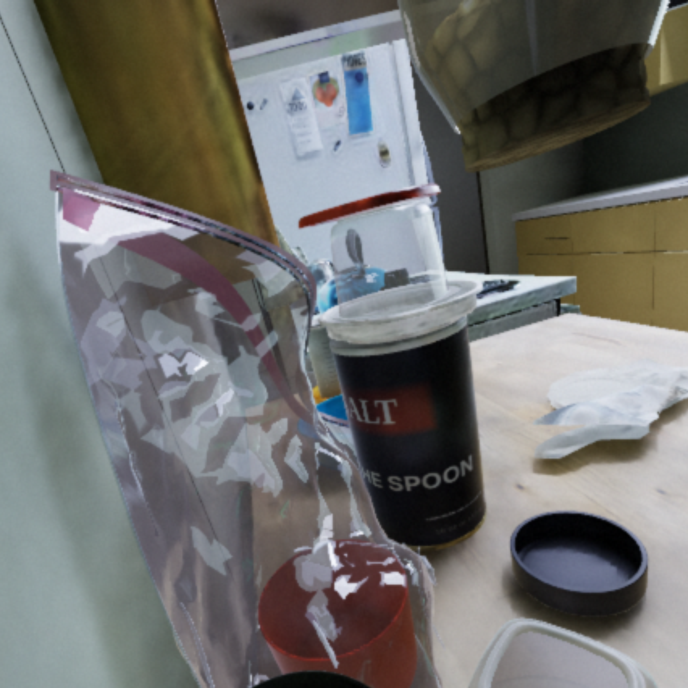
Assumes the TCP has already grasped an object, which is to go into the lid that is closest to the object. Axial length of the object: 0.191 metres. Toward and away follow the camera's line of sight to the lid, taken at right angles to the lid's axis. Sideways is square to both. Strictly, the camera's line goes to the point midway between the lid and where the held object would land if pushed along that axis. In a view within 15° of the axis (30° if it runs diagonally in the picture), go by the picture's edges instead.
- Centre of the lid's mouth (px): [574, 547]
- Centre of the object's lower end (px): [549, 142]
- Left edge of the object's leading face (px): [465, 173]
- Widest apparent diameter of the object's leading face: 197 px
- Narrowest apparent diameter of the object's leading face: 21 px
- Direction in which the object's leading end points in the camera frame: [0.27, 0.92, 0.28]
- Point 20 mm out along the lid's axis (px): [572, 517]
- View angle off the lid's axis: 49°
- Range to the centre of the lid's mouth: 28.3 cm
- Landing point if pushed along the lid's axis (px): [570, 571]
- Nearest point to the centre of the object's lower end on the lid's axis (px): [556, 143]
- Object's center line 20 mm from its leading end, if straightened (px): [545, 74]

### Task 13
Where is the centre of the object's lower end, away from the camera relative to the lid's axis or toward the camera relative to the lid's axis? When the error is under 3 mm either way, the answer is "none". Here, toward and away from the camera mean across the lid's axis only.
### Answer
Toward

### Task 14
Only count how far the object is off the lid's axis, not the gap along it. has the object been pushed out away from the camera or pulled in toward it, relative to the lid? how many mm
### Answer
pulled in toward the camera, 19 mm

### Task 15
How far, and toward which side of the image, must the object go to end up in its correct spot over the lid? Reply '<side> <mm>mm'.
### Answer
right 2mm

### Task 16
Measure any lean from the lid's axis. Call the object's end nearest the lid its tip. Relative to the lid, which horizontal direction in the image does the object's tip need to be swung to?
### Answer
Left

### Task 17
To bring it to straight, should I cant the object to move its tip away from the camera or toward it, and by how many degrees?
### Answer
Tip away from the camera, 4°

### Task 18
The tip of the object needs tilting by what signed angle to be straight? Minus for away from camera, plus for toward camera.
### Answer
-4°
